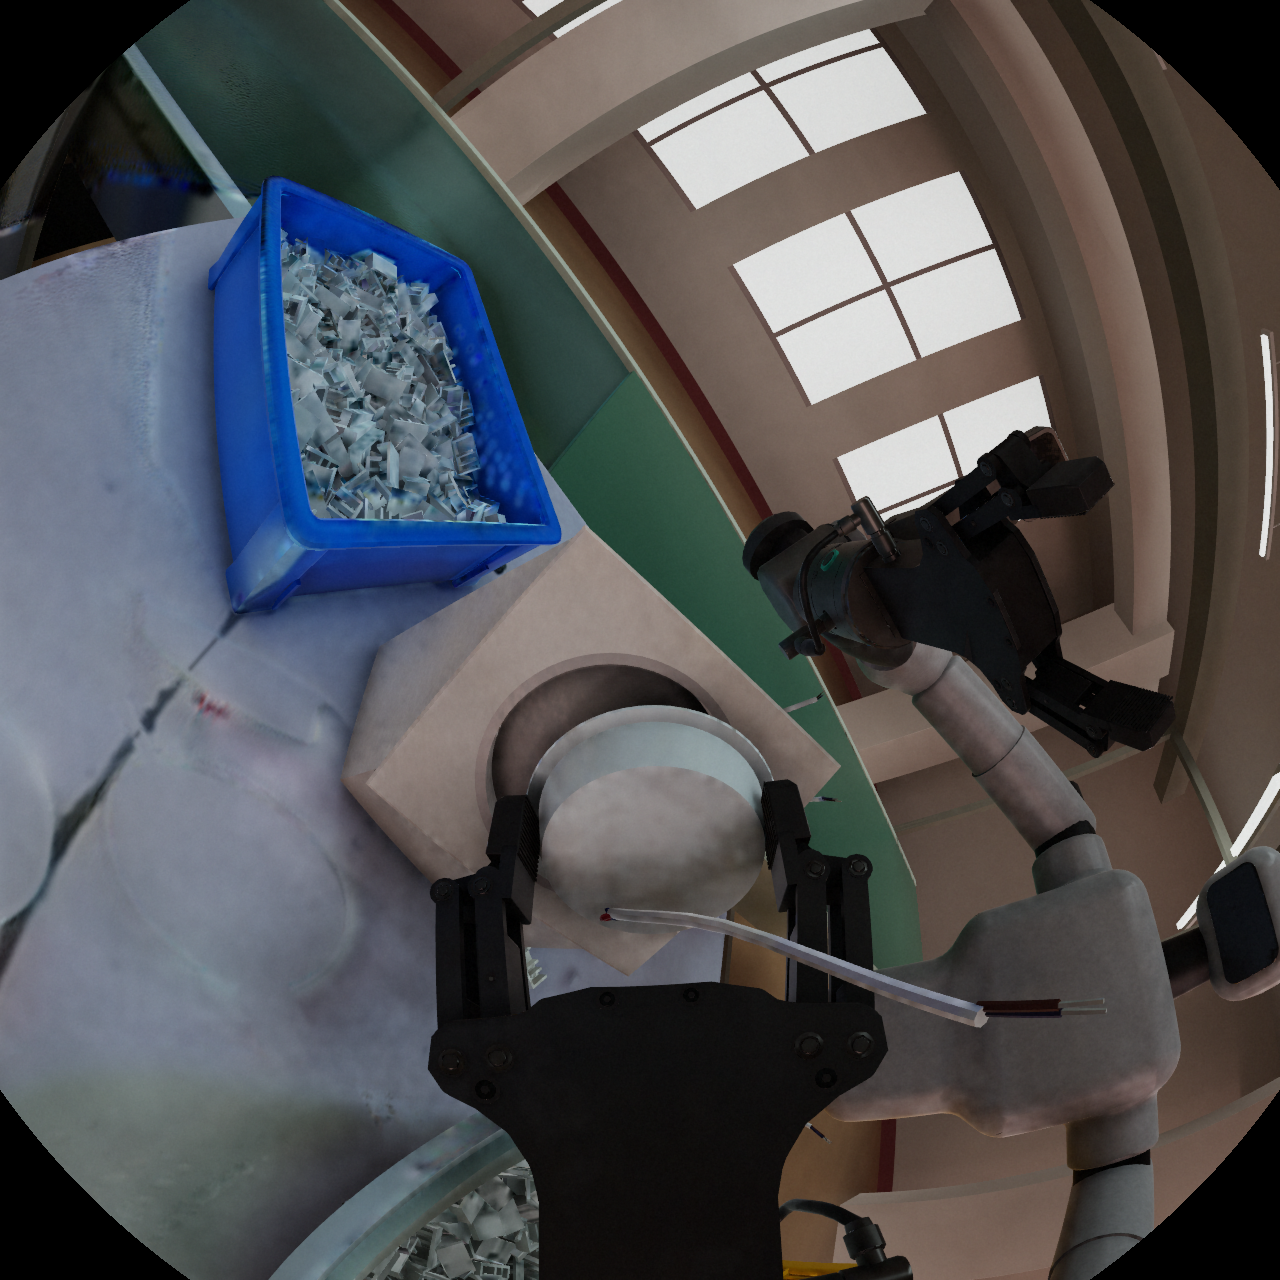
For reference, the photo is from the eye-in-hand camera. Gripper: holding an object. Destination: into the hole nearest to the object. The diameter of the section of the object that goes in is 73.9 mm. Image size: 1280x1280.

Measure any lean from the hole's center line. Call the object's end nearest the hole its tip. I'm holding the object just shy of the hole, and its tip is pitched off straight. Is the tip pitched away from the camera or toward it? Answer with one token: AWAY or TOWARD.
TOWARD

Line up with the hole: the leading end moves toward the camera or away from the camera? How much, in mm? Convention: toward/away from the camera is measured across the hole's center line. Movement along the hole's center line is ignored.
toward, 8.7 mm

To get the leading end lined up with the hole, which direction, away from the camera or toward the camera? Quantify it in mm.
toward, 8.7 mm

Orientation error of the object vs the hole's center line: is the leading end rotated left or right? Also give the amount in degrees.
right, 8°

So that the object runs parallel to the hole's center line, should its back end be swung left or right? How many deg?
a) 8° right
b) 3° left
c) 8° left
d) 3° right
a

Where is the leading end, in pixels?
[651, 817]

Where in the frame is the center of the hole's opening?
[610, 788]

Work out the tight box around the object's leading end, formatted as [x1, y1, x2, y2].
[526, 703, 775, 904]

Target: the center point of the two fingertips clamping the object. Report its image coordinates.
[646, 801]

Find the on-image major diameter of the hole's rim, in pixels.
247 px

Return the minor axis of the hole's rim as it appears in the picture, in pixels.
228 px

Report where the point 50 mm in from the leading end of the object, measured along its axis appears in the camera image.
[658, 946]

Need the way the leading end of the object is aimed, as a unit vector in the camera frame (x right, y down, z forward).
[-0.01, -0.29, 0.96]

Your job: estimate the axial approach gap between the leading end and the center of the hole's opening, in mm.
8.6 mm

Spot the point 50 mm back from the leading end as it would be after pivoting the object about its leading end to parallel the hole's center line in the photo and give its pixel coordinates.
[681, 910]

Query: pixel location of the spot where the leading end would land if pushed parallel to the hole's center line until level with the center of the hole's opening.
[648, 806]

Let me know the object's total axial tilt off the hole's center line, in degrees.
13°
